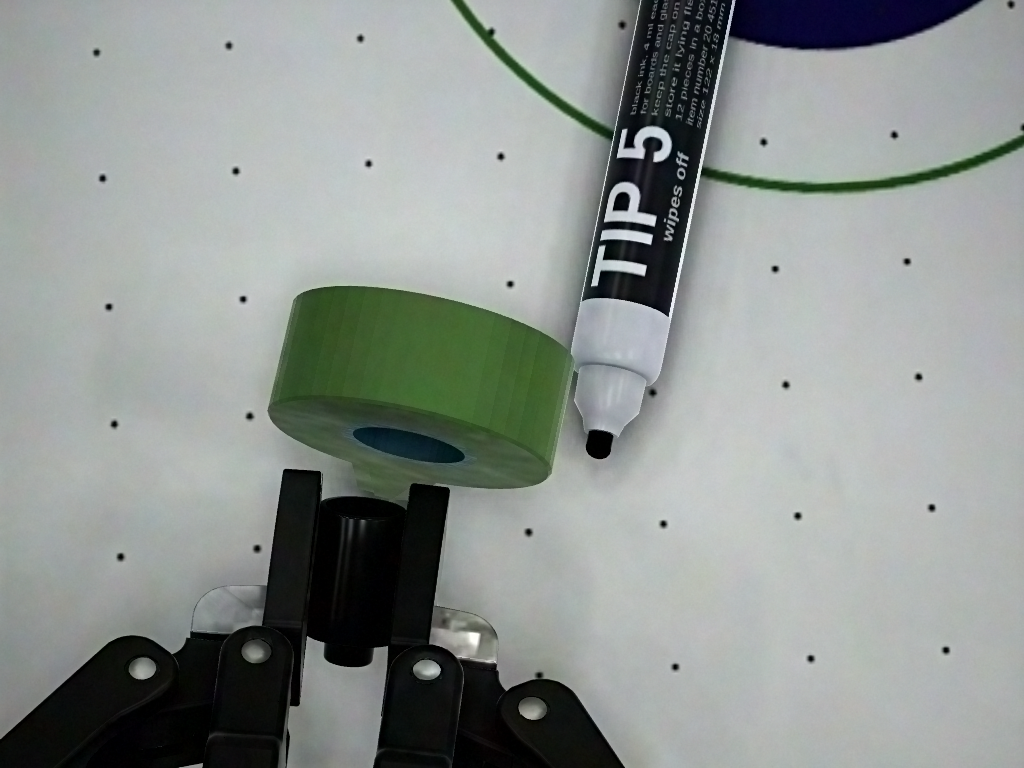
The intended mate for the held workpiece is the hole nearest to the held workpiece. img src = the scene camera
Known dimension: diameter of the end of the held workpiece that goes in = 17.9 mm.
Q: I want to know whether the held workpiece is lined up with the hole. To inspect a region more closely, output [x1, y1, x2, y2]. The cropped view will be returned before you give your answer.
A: [120, 290, 520, 690]
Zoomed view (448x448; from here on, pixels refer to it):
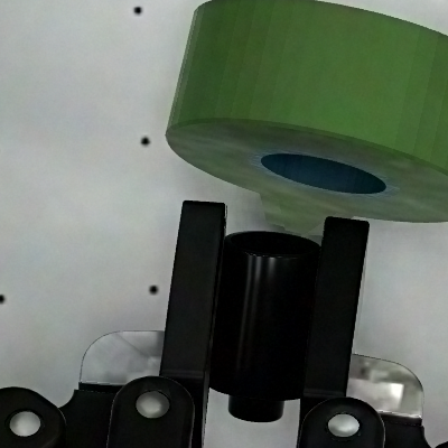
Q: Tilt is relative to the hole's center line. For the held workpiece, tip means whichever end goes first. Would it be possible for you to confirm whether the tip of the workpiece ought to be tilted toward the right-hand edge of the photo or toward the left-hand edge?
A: It ought to be tilted toward the right-hand edge.
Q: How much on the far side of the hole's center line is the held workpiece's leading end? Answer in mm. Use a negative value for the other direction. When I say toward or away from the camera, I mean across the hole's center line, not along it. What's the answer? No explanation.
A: -1.3
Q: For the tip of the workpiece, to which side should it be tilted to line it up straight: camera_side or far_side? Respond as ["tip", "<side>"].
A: ["tip", "far_side"]
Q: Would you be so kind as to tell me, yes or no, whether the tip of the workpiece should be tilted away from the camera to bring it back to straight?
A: Yes
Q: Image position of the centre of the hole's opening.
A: (323, 173)
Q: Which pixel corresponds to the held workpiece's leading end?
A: (272, 243)
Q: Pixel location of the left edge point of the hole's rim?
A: (260, 159)
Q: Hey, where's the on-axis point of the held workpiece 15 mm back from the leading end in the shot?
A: (263, 335)
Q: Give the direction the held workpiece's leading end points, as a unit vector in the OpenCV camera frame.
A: [0.11, -0.97, -0.21]
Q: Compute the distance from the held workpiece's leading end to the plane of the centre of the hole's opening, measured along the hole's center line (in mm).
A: 13.0
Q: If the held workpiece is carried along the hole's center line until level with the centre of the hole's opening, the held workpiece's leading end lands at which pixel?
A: (290, 164)
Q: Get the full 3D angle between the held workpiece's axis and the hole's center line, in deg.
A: 27
